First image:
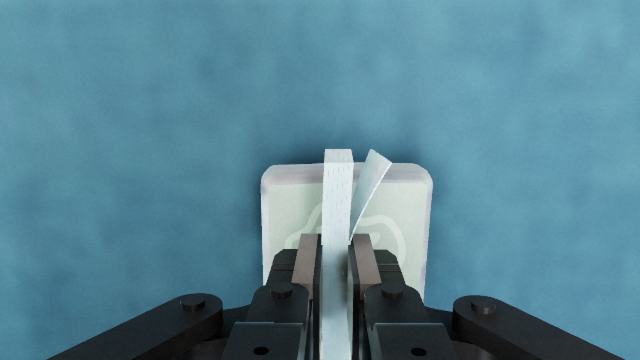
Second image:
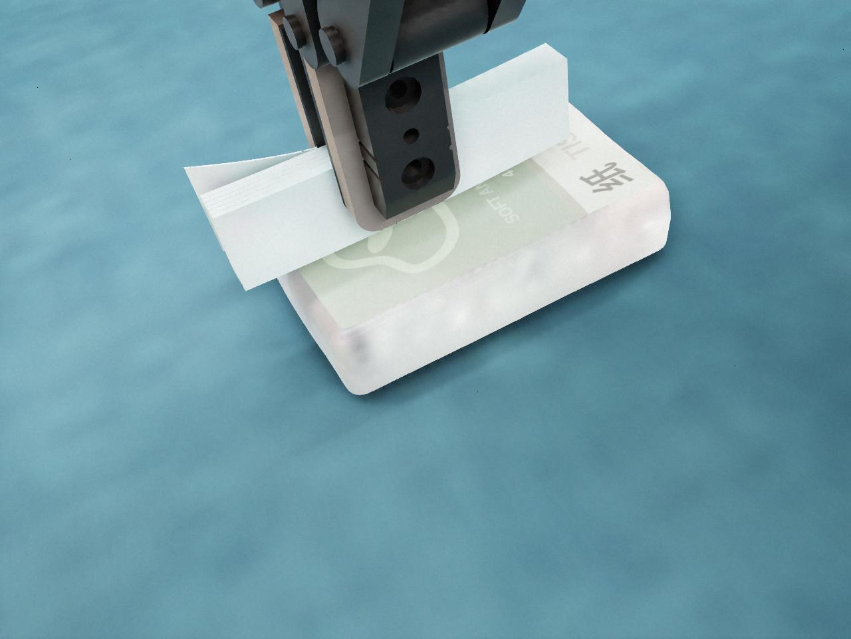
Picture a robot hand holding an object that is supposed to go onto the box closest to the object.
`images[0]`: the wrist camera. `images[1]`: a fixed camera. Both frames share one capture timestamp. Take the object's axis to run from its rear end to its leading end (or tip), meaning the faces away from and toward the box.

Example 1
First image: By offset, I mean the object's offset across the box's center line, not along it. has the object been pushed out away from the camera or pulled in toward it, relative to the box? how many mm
pulled in toward the camera, 11.1 mm

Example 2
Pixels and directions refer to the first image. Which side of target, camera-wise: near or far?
Near.

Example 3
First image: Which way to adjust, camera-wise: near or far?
Far.
